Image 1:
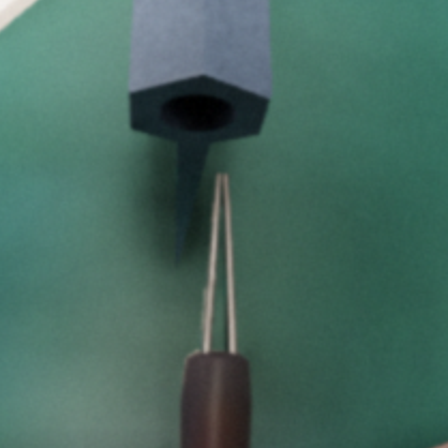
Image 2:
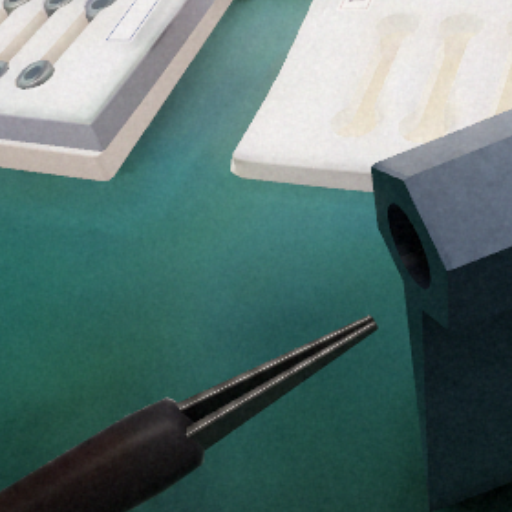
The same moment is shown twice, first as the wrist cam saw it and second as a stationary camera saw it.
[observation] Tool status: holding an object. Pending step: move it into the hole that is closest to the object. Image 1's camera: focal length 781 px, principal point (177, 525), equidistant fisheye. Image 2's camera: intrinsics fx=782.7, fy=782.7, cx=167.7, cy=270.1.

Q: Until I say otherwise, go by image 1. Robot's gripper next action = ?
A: Tilt the object's back end 14 degrees closer to the camera, pivoting on its leading end. Shift the object 3.0 mm left and 5.2 mm closer to the camera. Then push it straight in.
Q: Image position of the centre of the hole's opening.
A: (197, 113)
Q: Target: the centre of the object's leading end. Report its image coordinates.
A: (222, 173)
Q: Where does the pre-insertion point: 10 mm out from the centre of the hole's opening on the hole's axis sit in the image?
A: (196, 189)
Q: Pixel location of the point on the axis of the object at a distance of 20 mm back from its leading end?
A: (218, 335)
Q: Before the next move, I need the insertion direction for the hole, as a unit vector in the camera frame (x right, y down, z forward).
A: [0.02, -1.00, -0.02]
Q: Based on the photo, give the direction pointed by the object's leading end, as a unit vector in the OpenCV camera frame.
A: [0.02, -0.96, -0.26]
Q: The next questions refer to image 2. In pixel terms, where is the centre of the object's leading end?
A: (375, 321)
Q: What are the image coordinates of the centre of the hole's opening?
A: (408, 246)
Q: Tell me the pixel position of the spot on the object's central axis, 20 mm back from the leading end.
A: (208, 417)
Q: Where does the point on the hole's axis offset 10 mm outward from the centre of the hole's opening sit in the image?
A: (314, 283)
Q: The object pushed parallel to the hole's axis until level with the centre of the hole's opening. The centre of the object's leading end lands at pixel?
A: (426, 301)
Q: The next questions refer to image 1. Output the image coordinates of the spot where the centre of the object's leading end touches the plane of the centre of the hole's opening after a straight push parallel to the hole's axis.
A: (222, 134)
